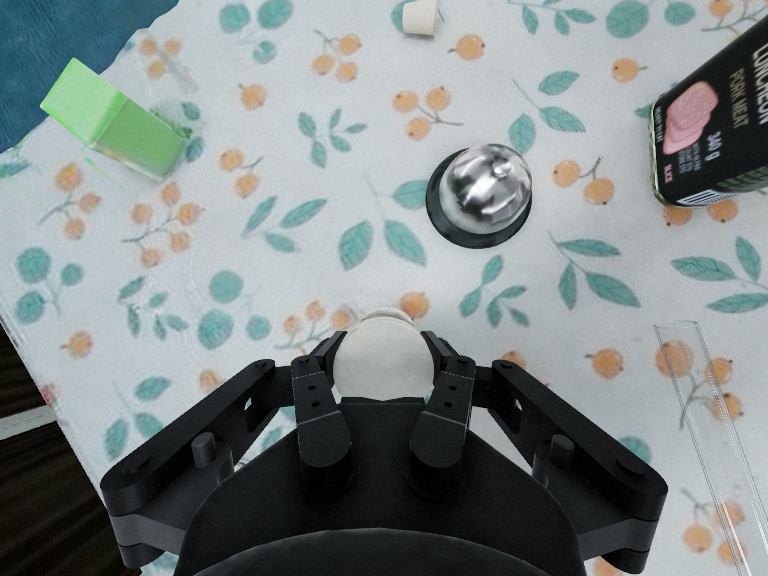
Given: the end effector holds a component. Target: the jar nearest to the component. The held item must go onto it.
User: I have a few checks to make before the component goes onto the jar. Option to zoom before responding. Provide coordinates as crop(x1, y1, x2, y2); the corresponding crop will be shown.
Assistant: crop(330, 260, 540, 470)
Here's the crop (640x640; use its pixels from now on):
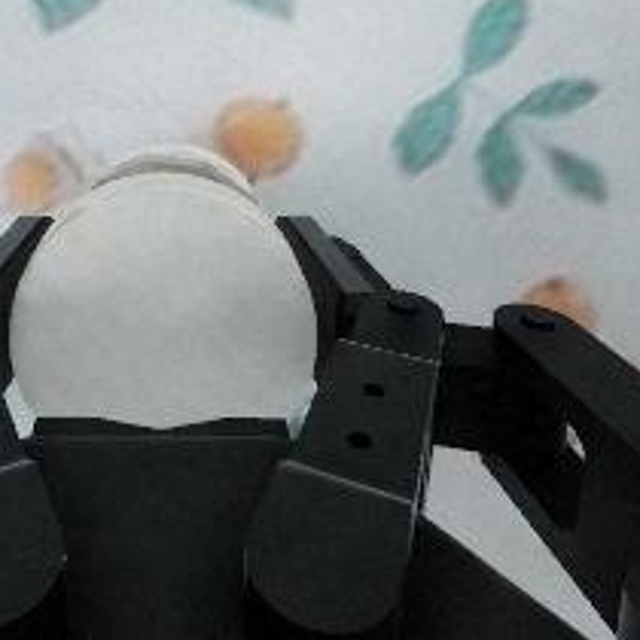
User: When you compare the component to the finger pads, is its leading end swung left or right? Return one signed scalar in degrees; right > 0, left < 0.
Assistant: 0.1
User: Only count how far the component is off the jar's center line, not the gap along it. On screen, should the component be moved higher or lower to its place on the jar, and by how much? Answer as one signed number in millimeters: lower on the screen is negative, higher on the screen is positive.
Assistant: +6 mm
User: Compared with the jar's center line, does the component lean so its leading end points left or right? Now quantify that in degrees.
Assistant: Left, 3.0°
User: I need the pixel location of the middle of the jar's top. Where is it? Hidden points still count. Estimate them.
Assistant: (161, 274)
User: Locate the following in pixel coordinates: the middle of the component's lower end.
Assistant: (163, 311)
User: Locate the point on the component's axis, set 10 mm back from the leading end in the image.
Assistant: (162, 334)
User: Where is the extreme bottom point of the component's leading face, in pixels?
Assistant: (163, 446)
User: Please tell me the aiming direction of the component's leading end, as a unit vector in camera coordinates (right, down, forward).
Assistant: [0.01, -0.08, 1.00]
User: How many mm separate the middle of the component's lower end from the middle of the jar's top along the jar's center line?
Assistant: Unclear from nearly end-on: about 0 to 12 mm. A side view would settle it.
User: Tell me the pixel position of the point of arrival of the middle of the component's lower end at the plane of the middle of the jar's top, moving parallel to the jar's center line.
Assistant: (165, 305)
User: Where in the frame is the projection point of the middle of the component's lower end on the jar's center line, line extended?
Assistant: (159, 279)
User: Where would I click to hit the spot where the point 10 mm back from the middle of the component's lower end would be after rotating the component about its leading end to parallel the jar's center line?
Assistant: (159, 327)
